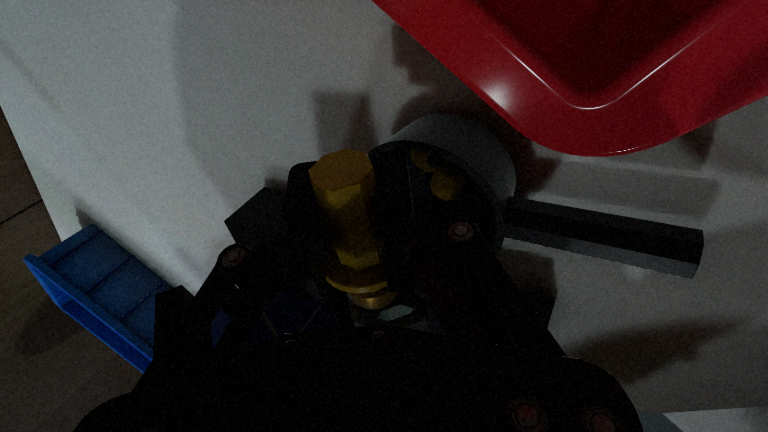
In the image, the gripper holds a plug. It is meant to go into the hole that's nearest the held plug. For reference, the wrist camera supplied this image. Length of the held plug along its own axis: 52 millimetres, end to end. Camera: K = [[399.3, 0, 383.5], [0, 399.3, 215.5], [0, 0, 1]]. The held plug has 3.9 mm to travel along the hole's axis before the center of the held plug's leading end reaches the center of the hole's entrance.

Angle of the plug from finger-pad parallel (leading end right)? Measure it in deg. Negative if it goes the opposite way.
-0.1

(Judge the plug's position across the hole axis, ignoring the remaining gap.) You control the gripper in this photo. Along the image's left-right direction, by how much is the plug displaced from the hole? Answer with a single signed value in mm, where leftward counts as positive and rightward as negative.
+4.4 mm

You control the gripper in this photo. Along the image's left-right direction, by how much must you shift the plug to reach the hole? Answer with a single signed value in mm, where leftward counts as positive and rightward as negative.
-4.4 mm

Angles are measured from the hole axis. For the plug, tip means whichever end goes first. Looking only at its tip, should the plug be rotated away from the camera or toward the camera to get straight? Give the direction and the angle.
Toward the camera, 6.2°

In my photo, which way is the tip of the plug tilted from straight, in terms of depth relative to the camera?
Away from the camera

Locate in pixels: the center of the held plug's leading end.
(375, 290)

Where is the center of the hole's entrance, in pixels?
(390, 293)

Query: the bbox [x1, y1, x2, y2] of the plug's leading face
[352, 271, 399, 311]

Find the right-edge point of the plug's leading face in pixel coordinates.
(398, 284)

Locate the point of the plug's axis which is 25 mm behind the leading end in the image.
(361, 241)

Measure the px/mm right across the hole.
2.9

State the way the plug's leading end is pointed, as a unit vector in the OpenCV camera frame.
[0.15, 0.70, 0.70]

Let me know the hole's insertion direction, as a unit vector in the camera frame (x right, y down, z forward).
[0.17, 0.77, 0.62]

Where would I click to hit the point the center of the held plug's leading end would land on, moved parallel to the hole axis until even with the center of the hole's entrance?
(377, 297)
